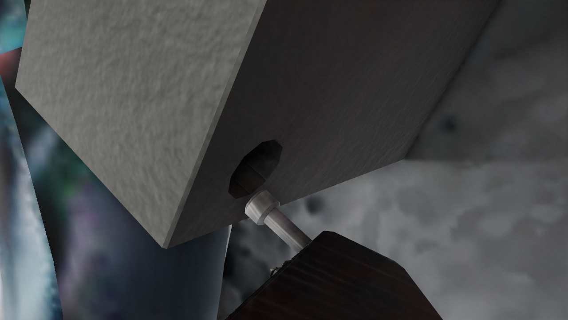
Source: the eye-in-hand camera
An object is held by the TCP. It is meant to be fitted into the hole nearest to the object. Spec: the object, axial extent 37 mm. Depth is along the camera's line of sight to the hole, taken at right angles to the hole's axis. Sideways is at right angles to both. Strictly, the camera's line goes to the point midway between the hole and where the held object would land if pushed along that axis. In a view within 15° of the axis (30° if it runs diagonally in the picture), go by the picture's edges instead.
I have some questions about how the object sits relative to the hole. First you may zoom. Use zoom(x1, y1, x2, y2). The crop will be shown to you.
zoom(160, 100, 320, 260)
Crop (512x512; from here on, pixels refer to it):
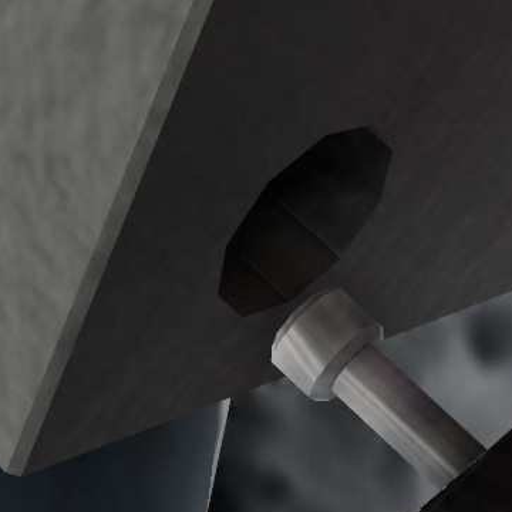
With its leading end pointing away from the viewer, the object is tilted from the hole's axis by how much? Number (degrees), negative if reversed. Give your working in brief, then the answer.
Leading end at [301, 320]
10 mm back along its center line: [480, 486]
If it were straight, that would be at [474, 480]
The difference has a component of 10.6 px away from the viewer
At about 7.4 px/mm, that's 10.6 / 7.4 = 1.4 mm
Its rear end leans asin(1.4 / 10) = 8° that way, so its leading end points toward the viewer
=> -8
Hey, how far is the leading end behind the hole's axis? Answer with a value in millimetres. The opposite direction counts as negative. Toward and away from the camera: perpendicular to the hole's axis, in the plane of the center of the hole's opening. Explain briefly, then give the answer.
Leading end at [301, 320], hole at [307, 222]
Gap along the axis ≈ 2.9 mm
Pushed straight in, it lands at [254, 276]
Its miss has a component of 2.4 px toward the viewer
Scale that way ≈ 10.52 px/mm
Offset = 2.4 / 10.52 = 0.2 mm
=> -0.2
